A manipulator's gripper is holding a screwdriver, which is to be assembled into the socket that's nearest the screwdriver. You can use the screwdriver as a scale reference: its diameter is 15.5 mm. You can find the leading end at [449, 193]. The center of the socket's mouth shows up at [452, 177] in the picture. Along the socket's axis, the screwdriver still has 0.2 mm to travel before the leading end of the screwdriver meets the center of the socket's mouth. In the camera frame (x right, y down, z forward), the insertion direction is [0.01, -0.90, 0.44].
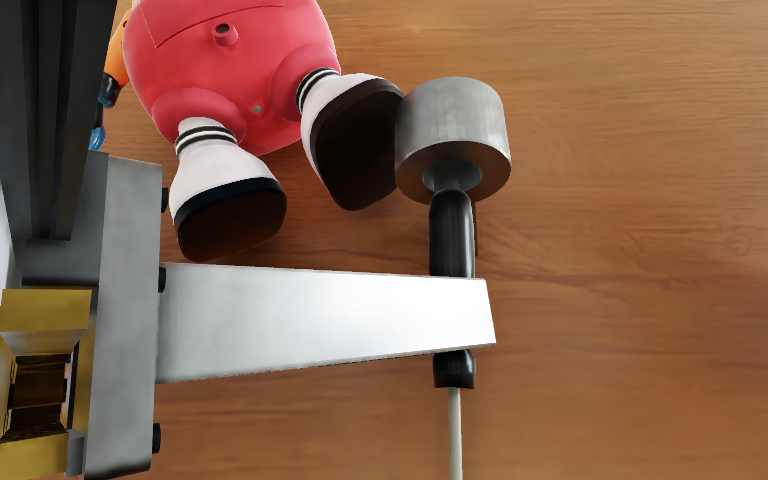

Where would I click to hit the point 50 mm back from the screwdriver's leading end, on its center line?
[452, 334]

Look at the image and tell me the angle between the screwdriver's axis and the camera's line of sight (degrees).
60°

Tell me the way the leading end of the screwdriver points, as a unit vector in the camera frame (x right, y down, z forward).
[0.04, -0.91, 0.40]

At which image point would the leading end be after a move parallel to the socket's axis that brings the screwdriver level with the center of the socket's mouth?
[449, 193]

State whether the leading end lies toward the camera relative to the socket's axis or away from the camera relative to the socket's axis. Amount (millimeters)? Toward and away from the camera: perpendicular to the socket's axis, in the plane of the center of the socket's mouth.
away, 9.7 mm

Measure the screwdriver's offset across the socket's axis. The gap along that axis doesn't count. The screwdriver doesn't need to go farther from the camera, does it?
No, it doesn't.

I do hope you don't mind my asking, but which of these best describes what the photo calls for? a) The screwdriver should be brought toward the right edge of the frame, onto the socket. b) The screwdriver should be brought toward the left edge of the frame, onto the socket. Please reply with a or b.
a

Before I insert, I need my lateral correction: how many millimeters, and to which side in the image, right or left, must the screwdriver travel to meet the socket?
1.2 mm, right

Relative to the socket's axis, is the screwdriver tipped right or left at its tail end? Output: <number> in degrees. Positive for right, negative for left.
-2

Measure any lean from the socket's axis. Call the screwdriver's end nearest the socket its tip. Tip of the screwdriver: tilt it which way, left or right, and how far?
2° to the left

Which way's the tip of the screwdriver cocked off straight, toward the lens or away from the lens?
Toward

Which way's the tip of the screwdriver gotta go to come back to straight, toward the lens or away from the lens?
Away
